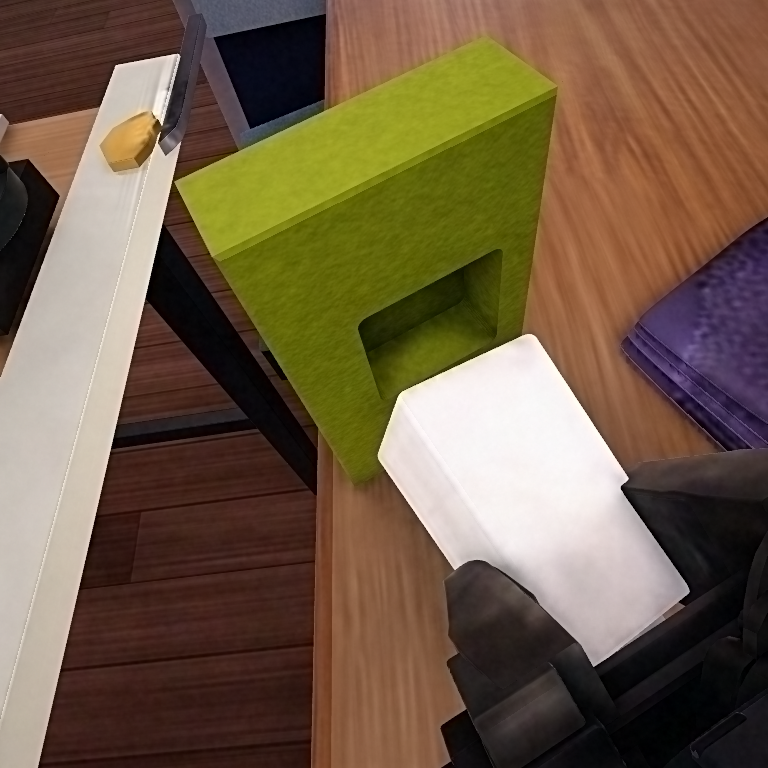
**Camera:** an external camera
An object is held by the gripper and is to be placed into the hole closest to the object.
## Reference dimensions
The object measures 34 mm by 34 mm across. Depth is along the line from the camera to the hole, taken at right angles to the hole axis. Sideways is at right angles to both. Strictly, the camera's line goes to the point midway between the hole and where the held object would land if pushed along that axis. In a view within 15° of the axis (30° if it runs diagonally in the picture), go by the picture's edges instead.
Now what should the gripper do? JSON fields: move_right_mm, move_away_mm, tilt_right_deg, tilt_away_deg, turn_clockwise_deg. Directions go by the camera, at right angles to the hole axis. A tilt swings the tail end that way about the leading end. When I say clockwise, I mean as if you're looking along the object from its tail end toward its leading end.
{"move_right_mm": 6.5, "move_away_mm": -2.0, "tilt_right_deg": 2, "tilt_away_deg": -9, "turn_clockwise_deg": -14}
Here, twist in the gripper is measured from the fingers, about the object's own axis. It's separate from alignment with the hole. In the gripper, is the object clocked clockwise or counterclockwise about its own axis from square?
Clockwise
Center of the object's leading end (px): (447, 396)
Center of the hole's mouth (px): (436, 332)
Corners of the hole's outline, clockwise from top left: (355, 323), (503, 245), (496, 339), (382, 402)
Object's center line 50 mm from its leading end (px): (589, 606)
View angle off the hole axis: 59°
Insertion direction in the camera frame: [-0.47, -0.73, 0.49]
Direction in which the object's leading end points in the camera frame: [-0.50, -0.79, 0.35]
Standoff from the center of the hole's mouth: 14.1 mm
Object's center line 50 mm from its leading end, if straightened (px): (597, 605)
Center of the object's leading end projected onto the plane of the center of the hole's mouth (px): (416, 352)
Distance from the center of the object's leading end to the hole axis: 6.8 mm
